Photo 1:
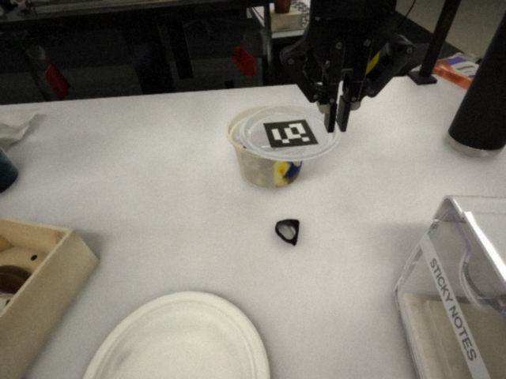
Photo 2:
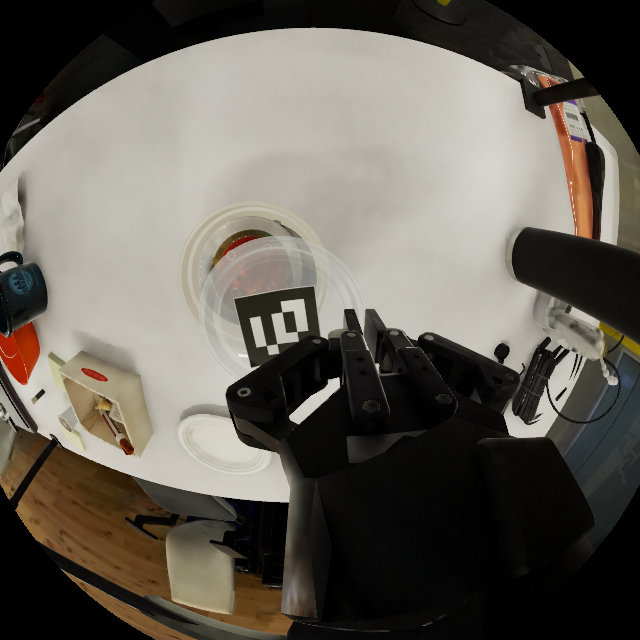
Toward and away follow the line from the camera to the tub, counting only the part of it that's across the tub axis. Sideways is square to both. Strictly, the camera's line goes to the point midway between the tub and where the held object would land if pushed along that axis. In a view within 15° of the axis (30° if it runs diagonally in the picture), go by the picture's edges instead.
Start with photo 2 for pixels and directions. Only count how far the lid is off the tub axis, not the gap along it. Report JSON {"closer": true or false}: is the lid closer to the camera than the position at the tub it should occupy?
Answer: {"closer": false}
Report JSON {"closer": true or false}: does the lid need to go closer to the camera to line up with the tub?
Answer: {"closer": true}
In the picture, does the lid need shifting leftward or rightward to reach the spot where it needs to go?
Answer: It needs shifting leftward.
